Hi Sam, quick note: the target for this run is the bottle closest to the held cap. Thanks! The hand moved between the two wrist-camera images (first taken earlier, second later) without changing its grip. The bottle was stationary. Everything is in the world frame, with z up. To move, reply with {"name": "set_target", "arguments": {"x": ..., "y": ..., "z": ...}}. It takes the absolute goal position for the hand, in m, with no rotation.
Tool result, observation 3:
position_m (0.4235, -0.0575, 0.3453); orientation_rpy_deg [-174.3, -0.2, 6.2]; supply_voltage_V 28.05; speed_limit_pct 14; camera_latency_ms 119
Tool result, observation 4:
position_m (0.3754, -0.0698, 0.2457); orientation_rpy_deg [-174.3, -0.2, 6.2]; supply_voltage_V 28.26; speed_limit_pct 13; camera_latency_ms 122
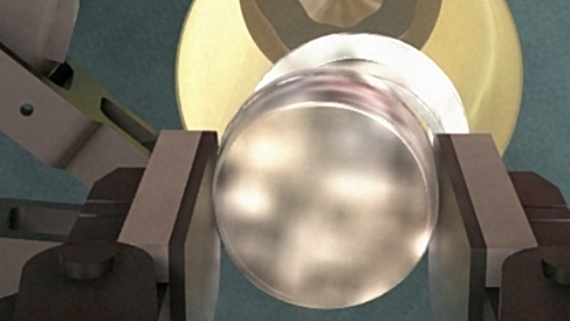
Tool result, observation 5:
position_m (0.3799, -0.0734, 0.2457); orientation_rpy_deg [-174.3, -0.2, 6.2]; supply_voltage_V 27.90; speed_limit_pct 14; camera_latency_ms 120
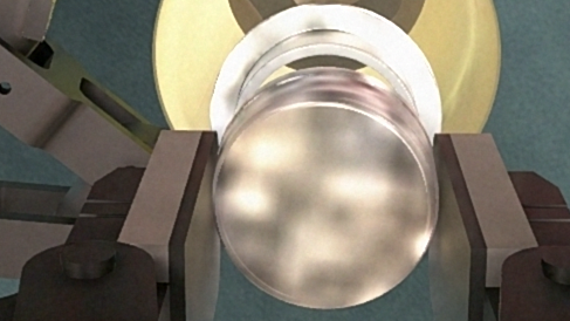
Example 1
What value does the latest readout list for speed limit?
14%

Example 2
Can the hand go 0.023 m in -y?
{"name": "set_target", "arguments": {"x": 0.3799, "y": -0.0964, "z": 0.2457}}
